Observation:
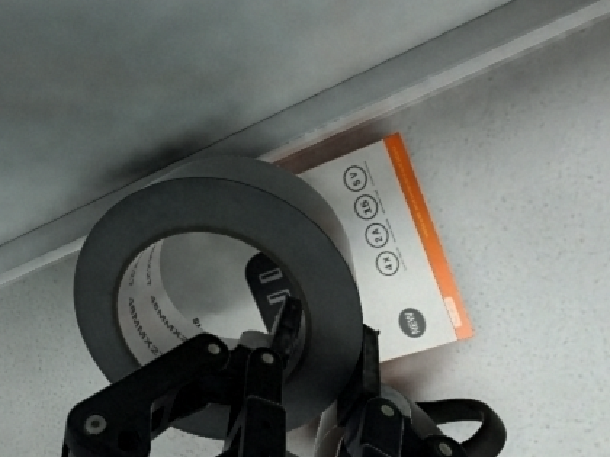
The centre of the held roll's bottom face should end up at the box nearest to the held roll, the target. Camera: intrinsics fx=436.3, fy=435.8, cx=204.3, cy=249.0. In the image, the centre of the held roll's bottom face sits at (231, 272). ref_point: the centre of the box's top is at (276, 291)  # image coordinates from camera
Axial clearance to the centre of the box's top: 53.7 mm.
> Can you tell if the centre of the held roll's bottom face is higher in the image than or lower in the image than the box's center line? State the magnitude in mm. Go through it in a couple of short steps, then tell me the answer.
Leading end at (231, 272), box at (276, 291)
Gap along the axis ≈ 53.7 mm
Pushed straight on, it lands at (244, 254)
Its miss has a component of 35.0 px up in the image
Scale that way ≈ 1.58 px/mm
Offset = 35.0 / 1.58 = 22.2 mm
Answer: higher, 22.2 mm
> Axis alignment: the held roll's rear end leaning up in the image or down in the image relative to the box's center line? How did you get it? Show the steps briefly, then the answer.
Leading end at (231, 272)
50 mm back along its center line: (207, 322)
If it were straight, that would be at (211, 300)
The difference has a component of 23.5 px down in the image
At about 2.45 px/mm, that's 23.5 / 2.45 = 9.6 mm
Its rear end leans asin(9.6 / 50) = 11° that way, so its leading end points up in the image
Answer: down
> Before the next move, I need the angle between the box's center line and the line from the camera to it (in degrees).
15°
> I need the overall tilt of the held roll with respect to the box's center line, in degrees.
11°
